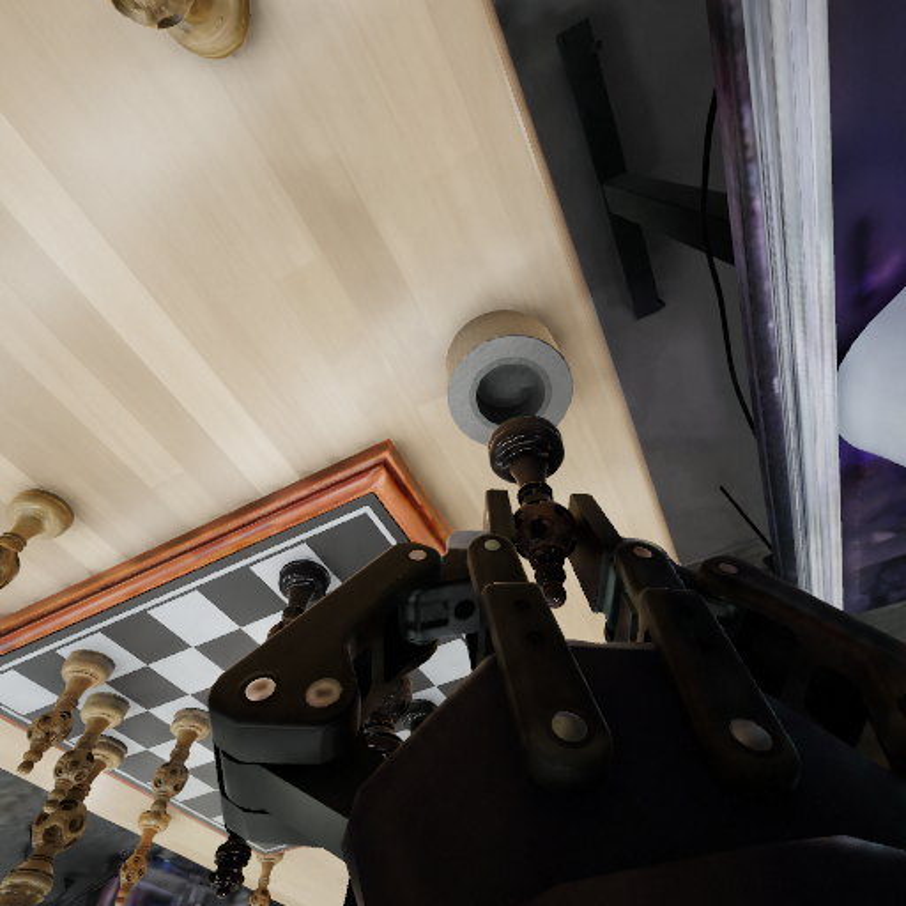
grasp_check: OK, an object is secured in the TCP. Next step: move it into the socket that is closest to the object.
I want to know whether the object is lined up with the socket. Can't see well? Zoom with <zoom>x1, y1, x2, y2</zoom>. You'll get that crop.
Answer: <zoom>350, 350, 700, 700</zoom>
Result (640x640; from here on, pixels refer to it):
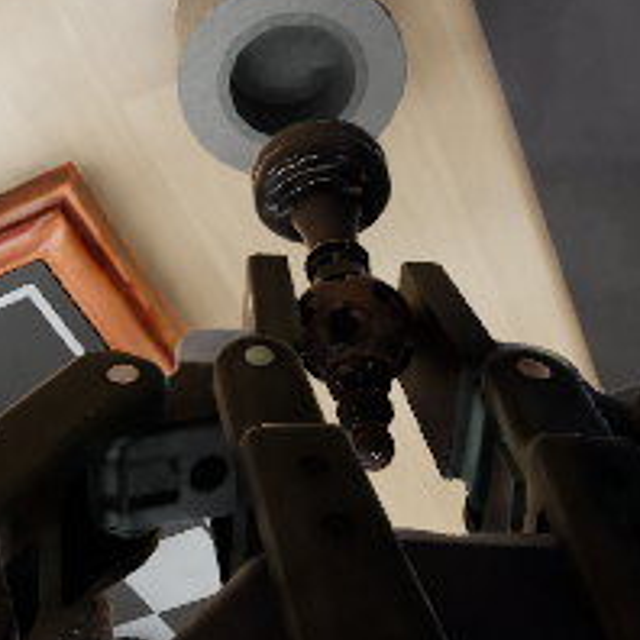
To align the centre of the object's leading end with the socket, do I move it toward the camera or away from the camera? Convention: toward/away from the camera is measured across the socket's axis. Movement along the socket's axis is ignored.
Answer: Toward
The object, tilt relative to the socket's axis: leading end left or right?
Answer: Right
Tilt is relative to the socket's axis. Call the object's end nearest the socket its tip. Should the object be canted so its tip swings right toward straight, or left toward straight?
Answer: Left
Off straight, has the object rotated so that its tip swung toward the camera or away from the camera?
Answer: Toward the camera
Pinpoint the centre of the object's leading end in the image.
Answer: [316, 169]
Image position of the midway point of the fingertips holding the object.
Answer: [339, 303]
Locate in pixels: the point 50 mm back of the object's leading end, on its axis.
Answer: [355, 364]
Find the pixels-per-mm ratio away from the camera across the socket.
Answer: 3.7
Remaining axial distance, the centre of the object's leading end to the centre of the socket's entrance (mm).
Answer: 36.2 mm
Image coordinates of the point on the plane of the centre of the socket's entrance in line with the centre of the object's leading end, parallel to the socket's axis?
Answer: [293, 90]
